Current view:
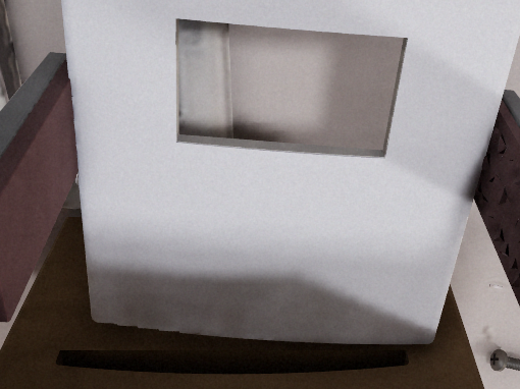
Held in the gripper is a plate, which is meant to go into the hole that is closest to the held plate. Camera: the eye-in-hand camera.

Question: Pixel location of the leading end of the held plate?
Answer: (264, 332)

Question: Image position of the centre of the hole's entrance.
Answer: (231, 362)

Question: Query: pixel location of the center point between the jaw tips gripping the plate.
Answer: (281, 120)

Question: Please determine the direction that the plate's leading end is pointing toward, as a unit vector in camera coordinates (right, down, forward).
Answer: [-0.08, 0.83, 0.56]

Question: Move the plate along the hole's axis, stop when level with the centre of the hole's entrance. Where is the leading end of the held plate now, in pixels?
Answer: (264, 344)

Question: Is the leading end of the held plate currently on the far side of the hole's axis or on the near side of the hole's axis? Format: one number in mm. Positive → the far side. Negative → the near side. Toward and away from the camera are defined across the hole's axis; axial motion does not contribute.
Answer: 5.4

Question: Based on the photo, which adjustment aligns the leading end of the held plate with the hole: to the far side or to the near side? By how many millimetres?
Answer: near side, 5.4 mm

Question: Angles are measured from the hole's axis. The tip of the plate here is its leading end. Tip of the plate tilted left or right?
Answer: Left

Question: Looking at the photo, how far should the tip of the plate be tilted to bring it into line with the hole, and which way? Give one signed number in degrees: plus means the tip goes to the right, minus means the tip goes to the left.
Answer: 5.1°
